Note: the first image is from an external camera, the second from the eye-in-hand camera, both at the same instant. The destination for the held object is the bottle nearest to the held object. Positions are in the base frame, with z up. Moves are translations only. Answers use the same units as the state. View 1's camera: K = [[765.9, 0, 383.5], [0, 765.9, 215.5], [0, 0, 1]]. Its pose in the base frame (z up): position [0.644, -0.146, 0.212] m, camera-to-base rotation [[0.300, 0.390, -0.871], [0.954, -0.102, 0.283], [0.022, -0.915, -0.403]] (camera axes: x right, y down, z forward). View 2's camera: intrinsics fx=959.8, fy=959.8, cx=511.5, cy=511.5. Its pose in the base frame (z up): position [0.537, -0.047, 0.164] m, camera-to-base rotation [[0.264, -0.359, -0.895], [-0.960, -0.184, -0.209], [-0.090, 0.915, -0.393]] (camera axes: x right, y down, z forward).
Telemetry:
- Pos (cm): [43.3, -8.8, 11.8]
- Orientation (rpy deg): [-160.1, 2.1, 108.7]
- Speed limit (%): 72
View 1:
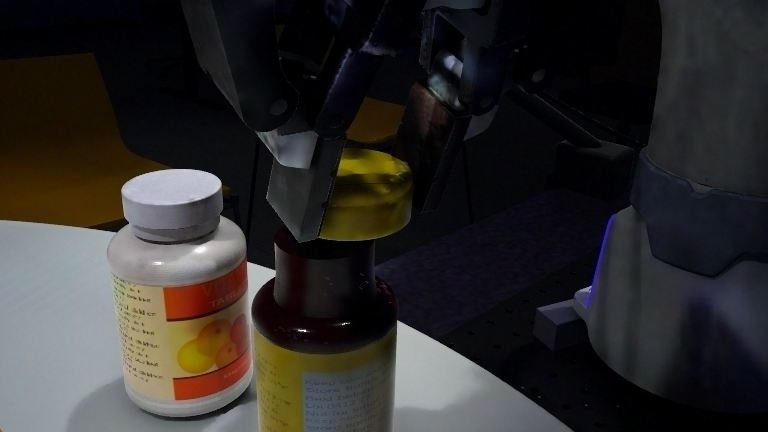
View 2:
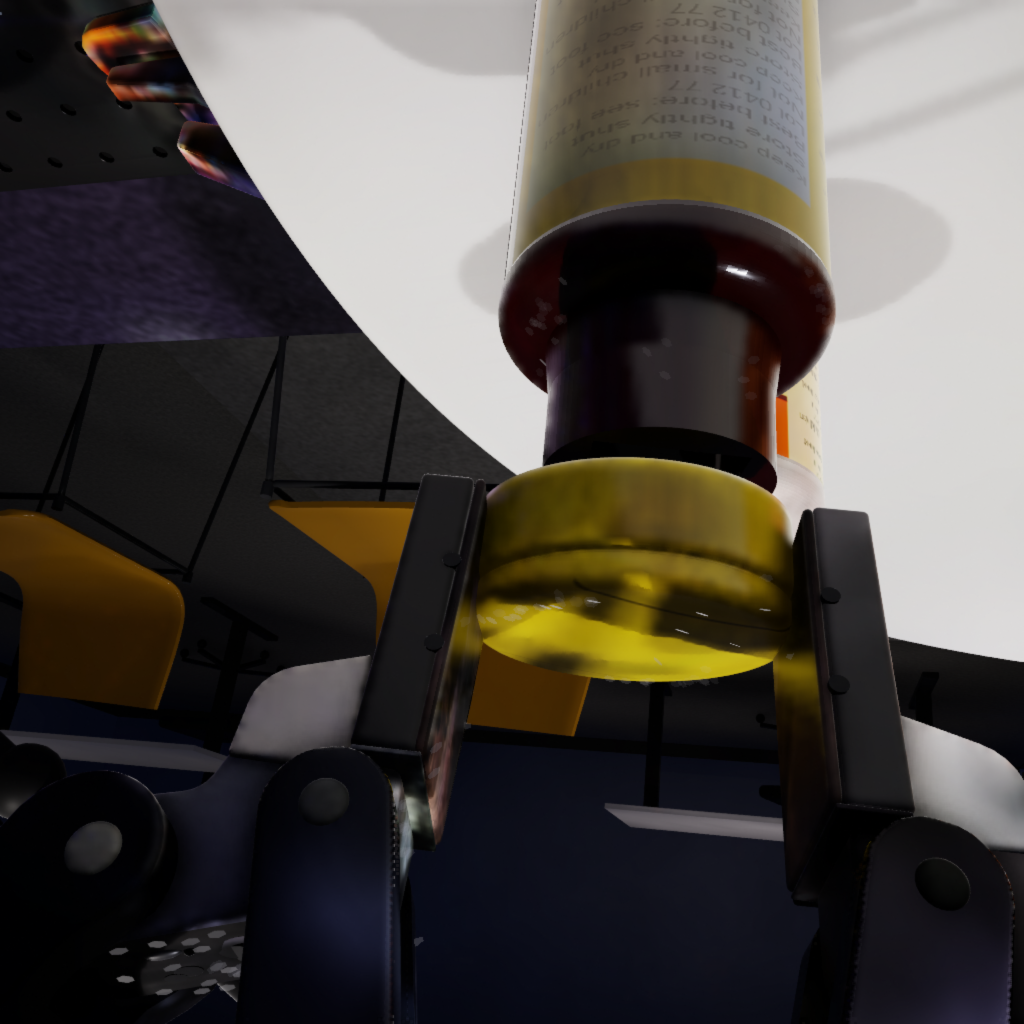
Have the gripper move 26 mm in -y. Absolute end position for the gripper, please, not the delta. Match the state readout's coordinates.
[43.3, -11.4, 11.8]
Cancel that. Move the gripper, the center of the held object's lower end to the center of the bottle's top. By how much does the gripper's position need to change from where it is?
[-0.7, -0.6, -1.1]
